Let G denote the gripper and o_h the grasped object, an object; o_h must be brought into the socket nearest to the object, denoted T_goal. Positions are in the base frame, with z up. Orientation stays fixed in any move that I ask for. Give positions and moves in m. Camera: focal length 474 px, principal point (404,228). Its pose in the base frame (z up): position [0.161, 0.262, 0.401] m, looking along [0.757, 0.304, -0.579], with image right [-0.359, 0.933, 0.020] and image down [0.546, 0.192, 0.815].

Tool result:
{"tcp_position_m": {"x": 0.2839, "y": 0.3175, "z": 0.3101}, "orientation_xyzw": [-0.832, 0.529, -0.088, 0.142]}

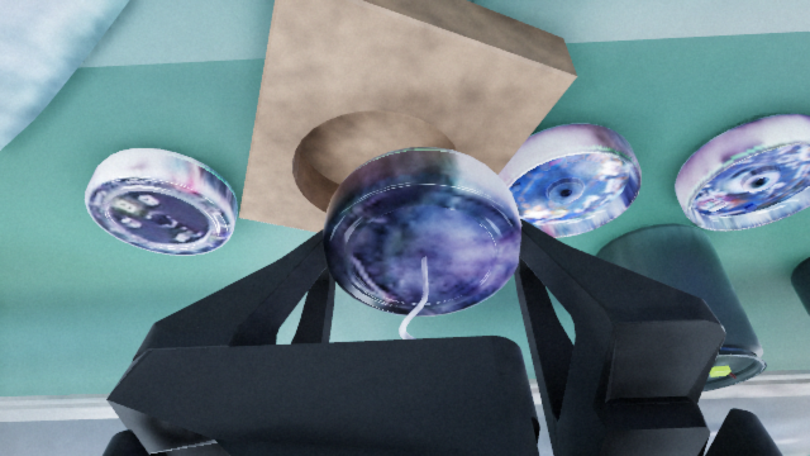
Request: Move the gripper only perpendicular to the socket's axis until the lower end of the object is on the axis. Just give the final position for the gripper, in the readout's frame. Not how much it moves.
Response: {"x": 0.3004, "y": 0.3069, "z": 0.3101}

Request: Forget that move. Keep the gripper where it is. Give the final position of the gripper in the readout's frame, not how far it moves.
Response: {"x": 0.2839, "y": 0.3175, "z": 0.3101}
